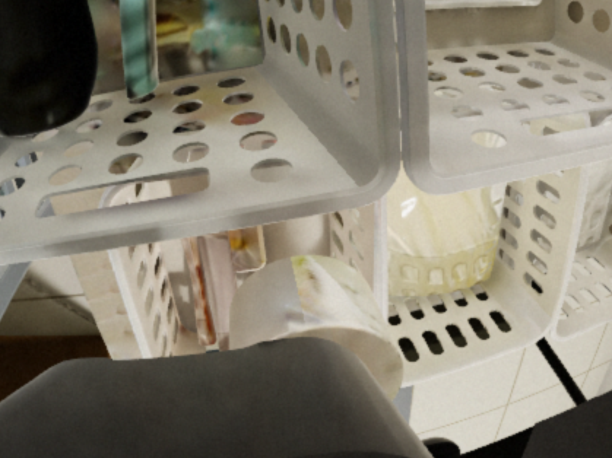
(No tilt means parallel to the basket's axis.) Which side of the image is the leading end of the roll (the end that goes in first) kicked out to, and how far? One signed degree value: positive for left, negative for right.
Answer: -2°
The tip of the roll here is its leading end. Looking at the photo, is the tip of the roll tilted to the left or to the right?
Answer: To the right.
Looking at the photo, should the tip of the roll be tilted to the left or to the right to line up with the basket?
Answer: To the left.
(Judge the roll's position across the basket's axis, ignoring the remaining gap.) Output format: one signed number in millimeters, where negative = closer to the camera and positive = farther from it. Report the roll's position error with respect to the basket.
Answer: -18.7
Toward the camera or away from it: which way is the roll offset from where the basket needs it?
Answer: Toward
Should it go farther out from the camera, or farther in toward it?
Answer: Farther out from the camera, 18.7 mm.
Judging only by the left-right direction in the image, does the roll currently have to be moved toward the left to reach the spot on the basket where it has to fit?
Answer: Yes
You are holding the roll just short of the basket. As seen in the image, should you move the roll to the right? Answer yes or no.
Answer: No
